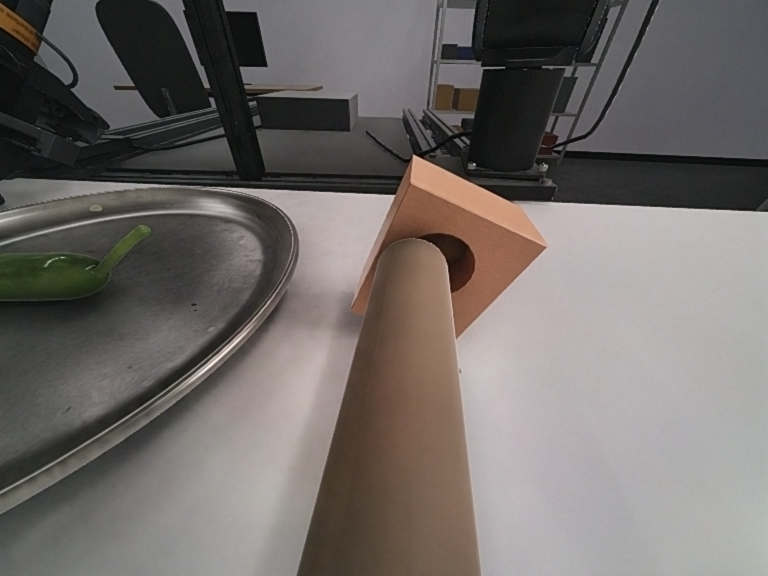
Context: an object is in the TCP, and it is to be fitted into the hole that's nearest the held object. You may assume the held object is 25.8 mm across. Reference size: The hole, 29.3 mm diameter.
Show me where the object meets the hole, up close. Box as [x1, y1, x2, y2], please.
[240, 120, 680, 560]
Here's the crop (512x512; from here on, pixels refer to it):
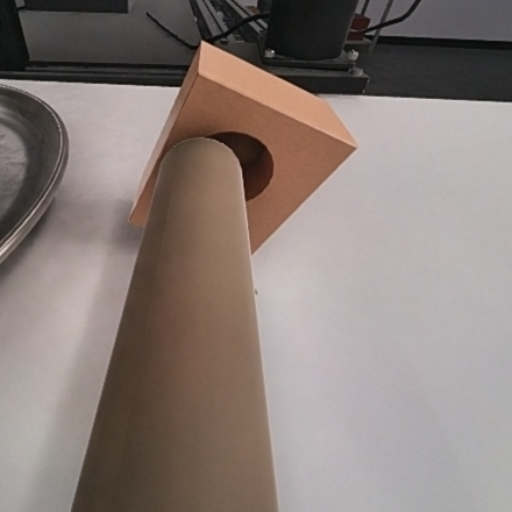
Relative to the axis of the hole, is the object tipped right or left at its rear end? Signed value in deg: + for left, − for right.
0.5
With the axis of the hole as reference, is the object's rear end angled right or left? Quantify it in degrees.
0.5° left
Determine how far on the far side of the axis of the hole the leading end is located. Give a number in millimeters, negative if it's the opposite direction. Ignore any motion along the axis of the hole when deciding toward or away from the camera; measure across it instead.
-1
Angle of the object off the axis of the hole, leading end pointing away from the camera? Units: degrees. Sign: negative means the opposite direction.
0.8
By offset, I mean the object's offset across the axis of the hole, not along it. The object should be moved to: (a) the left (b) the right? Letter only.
b
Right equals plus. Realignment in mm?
9 mm
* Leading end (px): (200, 169)
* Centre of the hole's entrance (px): (226, 172)
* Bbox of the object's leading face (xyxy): [162, 135, 239, 199]
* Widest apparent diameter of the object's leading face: 77 px
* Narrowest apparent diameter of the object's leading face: 64 px
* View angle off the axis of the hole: 35.3°
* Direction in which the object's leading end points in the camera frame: [0.13, -0.63, 0.77]
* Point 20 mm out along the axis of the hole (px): (229, 213)
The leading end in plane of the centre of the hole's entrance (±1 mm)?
Yes
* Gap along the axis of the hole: 0 mm
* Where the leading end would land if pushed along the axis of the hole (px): (200, 169)
